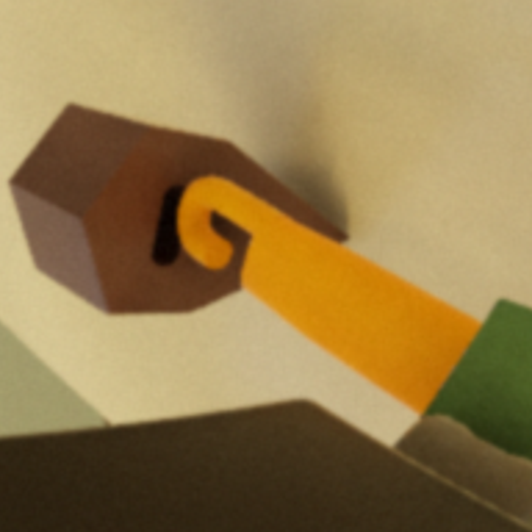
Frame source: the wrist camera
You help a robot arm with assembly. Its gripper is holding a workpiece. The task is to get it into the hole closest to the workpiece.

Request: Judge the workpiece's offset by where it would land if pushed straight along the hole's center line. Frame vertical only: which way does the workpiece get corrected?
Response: Toward the bottom
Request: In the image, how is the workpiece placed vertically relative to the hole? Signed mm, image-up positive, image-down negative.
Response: +5.7 mm
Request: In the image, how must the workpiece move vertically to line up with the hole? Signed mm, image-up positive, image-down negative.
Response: -5.7 mm
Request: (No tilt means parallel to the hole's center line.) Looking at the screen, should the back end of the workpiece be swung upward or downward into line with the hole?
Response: upward
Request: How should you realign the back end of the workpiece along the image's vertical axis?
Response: Tilt it up
